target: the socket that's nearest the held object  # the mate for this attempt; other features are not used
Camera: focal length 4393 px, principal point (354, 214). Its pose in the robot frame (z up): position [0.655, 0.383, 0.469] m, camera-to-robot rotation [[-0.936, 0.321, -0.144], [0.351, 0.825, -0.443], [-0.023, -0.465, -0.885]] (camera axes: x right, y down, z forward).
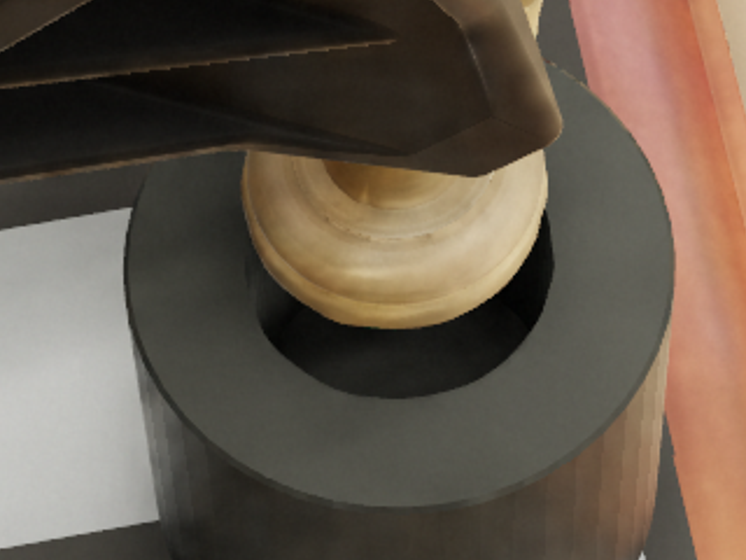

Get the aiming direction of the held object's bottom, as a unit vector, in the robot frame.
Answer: [-0.01, -0.09, -1.00]
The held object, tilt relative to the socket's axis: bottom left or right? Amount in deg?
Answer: Left, 1.3 degrees
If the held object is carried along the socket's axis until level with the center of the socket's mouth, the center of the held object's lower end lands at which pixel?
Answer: (395, 244)
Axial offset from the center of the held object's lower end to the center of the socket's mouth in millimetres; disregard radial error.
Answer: 11 mm
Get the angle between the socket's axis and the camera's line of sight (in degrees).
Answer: 27.1 degrees
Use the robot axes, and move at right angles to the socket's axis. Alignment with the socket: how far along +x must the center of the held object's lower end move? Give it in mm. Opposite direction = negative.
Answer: 0
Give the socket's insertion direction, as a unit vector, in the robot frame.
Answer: [0.00, 0.00, -1.00]
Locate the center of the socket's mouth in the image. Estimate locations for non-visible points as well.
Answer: (398, 258)
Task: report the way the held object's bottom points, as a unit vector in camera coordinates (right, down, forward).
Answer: [0.00, 0.39, 0.92]
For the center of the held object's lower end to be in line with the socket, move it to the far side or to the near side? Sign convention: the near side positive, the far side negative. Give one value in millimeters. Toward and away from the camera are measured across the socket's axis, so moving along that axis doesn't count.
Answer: +2
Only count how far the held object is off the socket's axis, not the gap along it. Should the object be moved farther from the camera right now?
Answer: No
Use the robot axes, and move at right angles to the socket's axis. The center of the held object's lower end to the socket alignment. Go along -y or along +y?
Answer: +y
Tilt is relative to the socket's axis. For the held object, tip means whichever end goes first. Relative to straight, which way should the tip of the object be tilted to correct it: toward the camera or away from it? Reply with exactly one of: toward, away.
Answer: toward
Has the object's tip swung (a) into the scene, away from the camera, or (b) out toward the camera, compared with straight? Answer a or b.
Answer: a
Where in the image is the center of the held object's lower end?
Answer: (393, 192)
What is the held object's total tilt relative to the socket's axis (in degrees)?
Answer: 5.1 degrees
